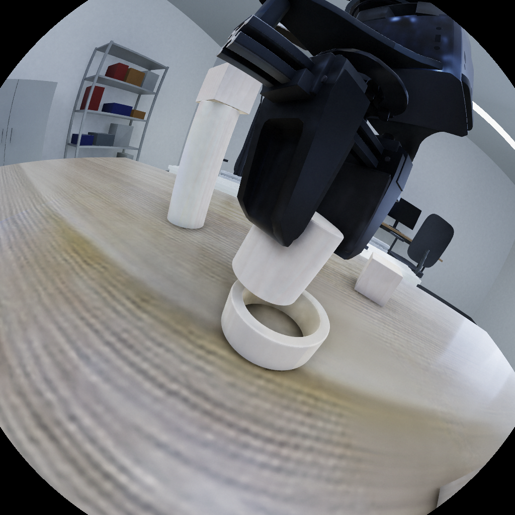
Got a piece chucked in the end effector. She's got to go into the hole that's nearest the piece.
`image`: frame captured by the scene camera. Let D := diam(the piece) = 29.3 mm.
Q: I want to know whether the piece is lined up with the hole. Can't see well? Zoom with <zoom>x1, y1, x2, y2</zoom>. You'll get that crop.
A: <zoom>160, 200, 350, 390</zoom>
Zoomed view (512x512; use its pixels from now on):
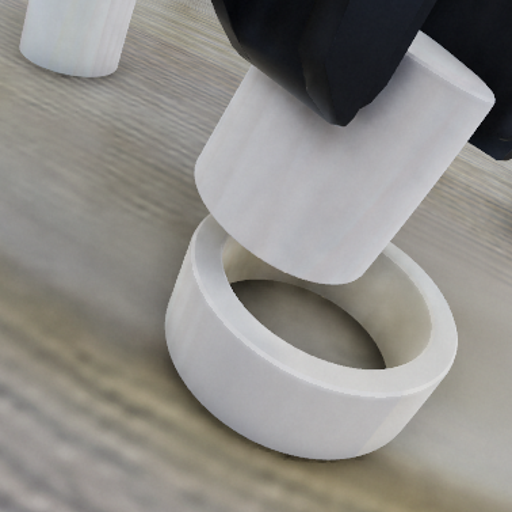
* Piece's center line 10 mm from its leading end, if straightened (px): (310, 152)
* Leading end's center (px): (284, 210)

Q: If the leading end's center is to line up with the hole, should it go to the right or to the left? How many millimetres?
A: 10.7 mm right

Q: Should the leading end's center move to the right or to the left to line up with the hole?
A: Right
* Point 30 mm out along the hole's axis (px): (428, 93)
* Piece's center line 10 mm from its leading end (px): (320, 157)

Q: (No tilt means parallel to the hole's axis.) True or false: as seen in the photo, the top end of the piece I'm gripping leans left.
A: False

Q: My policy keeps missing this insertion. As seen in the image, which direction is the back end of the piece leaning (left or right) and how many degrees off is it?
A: Right, 9 degrees
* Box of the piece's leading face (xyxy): [193, 147, 367, 285]
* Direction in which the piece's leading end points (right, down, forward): [-0.49, 0.77, 0.41]
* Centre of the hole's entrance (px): (332, 280)
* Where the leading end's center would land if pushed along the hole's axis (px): (273, 236)

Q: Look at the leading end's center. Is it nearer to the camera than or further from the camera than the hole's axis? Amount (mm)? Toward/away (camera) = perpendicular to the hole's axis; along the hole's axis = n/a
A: 3.8 mm further

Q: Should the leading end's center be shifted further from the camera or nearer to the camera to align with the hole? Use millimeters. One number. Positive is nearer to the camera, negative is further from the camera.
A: 3.8
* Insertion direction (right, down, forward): [-0.34, 0.85, 0.41]
